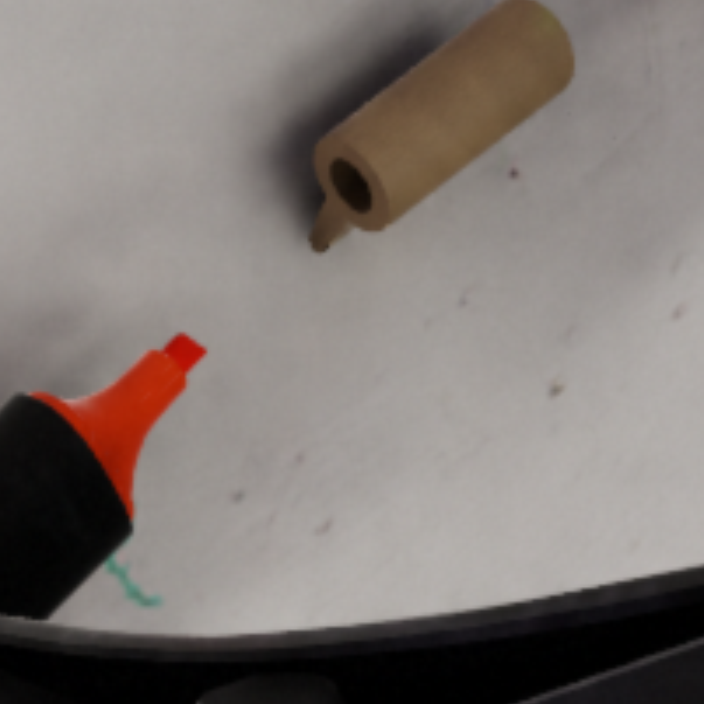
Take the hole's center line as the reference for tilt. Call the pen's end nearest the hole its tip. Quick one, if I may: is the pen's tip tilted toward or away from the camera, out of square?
Away

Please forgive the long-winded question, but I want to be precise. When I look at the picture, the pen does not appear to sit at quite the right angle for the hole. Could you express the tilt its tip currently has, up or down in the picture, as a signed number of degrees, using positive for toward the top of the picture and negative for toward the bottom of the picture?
+7°

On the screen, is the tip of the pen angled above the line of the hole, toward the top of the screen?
Yes

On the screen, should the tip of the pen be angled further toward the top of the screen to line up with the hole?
No

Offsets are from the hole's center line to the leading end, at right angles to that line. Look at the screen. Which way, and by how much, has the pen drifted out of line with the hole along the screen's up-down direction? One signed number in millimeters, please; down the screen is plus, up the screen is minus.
+4 mm
